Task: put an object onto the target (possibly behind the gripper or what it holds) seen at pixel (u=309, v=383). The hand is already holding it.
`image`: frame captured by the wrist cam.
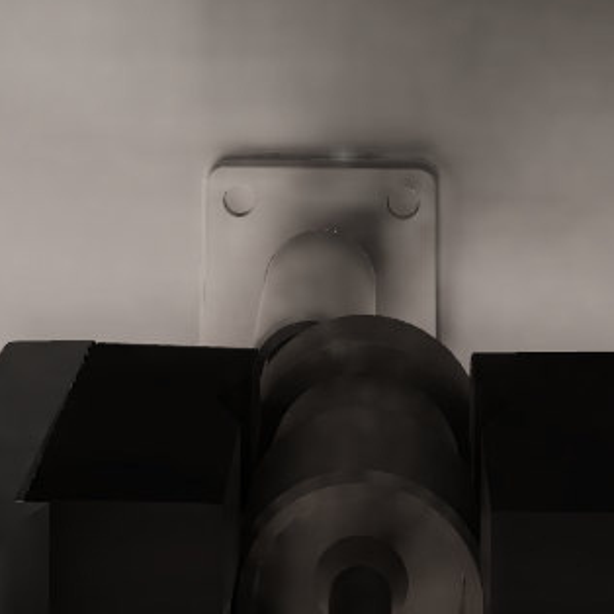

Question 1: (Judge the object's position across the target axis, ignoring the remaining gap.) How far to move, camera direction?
1.8 mm toward the camera.
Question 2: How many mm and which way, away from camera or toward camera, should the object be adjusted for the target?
1.8 mm toward the camera.
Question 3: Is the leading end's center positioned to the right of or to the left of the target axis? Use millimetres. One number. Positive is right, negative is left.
3.7
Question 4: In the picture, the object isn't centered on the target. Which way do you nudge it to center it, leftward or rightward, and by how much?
Leftward, 3.7 mm
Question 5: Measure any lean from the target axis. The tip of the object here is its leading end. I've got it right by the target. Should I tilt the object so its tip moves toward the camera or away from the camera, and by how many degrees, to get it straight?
Tip away from the camera, 5°
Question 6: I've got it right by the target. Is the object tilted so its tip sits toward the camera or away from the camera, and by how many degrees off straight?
Tip toward the camera, 5°
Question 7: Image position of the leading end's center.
(365, 427)
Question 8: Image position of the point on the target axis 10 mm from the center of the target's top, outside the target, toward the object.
(300, 469)
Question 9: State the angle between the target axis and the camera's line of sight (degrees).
25
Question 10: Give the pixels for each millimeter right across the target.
15.6
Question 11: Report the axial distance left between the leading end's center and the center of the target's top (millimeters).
1.3
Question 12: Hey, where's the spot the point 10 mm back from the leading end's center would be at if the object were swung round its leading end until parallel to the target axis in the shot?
(364, 520)
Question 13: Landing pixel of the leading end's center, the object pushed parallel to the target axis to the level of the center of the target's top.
(366, 416)
